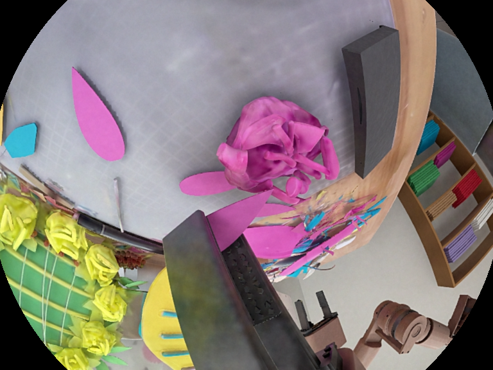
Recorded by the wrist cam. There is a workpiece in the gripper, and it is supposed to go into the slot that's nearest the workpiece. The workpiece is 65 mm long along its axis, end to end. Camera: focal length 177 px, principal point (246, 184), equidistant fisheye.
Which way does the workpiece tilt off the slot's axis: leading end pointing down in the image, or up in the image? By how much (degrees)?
Down, 1°
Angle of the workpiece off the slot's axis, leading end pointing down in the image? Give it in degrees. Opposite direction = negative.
1
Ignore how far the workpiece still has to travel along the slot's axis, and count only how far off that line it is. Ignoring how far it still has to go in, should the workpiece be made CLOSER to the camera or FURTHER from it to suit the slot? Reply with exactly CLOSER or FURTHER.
FURTHER
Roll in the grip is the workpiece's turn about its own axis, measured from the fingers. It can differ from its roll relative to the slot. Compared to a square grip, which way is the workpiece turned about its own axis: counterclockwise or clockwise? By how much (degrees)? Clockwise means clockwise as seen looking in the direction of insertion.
Counterclockwise, 14°
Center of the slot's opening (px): (360, 107)
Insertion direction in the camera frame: [0.77, -0.63, -0.12]
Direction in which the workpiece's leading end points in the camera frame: [0.77, -0.63, -0.14]
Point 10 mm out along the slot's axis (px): (350, 117)
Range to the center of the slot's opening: 10.6 cm
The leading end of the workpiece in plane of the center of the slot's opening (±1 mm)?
No
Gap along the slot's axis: 65.2 mm
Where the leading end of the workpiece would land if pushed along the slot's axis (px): (365, 109)
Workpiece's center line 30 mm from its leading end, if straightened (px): (225, 227)
